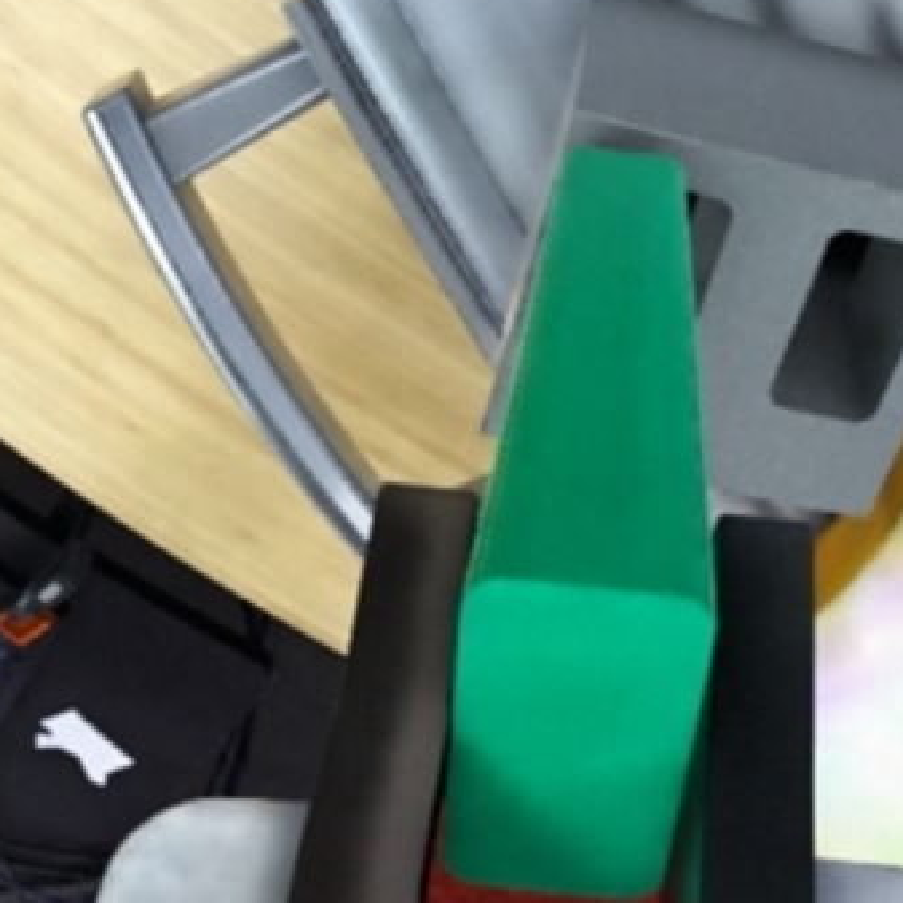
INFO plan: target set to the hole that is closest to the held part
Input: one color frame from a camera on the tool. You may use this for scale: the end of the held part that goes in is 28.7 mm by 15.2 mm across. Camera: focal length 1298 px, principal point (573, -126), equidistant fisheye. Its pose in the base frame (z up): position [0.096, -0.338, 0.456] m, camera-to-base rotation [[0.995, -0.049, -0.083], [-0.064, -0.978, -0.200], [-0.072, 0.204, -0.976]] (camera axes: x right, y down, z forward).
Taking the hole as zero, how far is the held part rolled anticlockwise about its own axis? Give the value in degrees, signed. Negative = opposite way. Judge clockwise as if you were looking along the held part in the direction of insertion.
9
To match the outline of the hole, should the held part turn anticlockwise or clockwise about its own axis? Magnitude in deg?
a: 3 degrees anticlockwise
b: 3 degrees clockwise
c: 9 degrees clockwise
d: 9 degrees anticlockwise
c
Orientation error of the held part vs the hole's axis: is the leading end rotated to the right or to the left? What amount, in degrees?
1 degree left
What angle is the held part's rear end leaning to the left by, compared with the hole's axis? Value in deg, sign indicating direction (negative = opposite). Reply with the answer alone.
-1
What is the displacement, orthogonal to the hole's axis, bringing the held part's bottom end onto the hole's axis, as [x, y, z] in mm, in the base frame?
[3.9, -8.3, 0.0]
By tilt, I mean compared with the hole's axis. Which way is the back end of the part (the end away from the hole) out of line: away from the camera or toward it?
Toward it
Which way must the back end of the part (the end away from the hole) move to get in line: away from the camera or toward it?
Away from the camera
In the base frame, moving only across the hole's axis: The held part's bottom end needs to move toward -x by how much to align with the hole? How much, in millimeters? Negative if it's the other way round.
-4
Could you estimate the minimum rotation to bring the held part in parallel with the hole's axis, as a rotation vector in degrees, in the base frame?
[7, -1, 0]
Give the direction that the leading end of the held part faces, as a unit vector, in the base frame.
[-0.02, -0.12, -0.99]
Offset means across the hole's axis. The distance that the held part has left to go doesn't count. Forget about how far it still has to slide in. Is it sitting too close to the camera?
Yes
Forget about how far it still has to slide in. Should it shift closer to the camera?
No
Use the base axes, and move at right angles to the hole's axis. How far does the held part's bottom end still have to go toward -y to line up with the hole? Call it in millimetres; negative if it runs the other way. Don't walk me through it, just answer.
8
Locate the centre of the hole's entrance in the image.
(647, 283)
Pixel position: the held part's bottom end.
(611, 258)
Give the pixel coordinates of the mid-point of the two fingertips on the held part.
(584, 568)
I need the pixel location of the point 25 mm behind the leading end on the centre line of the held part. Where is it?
(605, 343)
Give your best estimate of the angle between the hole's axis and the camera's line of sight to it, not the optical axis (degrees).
30
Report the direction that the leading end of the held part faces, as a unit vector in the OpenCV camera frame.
[0.06, -0.08, 1.00]
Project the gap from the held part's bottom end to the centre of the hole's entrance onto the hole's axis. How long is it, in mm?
8 mm
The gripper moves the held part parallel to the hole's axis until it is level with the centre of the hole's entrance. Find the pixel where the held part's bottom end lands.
(614, 229)
